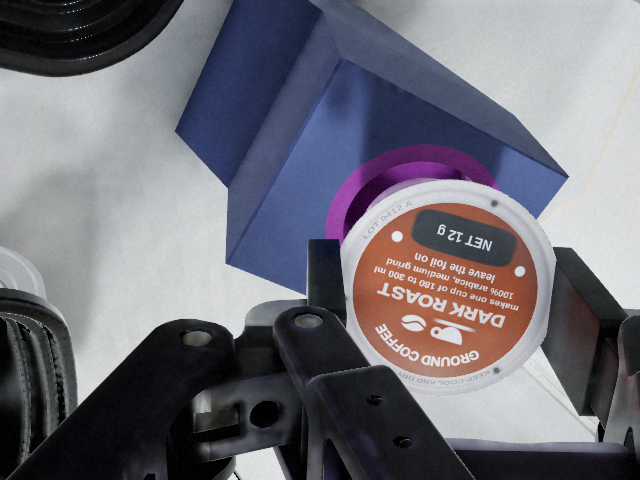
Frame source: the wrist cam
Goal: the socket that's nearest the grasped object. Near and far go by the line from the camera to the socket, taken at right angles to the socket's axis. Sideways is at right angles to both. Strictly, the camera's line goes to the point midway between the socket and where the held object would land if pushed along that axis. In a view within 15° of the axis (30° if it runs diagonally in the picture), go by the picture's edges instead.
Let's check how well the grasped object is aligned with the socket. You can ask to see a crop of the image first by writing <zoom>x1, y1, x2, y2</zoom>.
<zoom>250, 140, 560, 450</zoom>
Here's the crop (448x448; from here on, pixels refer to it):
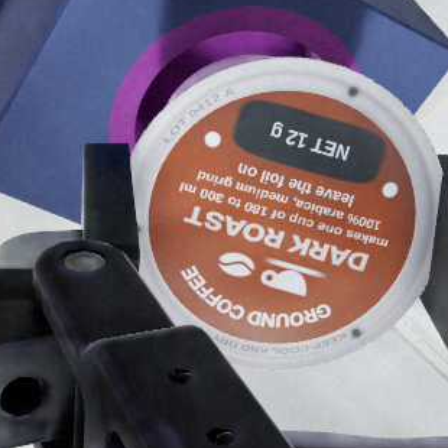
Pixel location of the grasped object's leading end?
(249, 147)
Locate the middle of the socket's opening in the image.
(238, 127)
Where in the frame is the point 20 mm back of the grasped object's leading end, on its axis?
(261, 176)
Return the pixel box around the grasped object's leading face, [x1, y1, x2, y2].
[154, 53, 345, 237]
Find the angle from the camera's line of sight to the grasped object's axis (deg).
16
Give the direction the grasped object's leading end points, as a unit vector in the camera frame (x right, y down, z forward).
[0.03, -0.25, 0.97]
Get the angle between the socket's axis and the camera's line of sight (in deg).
32
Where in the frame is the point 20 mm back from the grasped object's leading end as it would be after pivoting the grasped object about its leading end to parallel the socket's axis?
(273, 204)
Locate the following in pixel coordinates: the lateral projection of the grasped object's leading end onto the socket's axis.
(246, 147)
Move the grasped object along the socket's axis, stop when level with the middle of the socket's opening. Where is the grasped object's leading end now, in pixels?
(240, 127)
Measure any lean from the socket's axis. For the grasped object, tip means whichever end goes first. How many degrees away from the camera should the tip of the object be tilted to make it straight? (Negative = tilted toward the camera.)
-18°
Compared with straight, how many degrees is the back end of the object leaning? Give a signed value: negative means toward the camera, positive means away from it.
-18°
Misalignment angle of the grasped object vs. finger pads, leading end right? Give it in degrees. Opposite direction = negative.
2
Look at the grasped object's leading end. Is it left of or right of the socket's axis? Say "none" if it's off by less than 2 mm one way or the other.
none
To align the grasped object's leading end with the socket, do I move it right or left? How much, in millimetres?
0.4 mm left
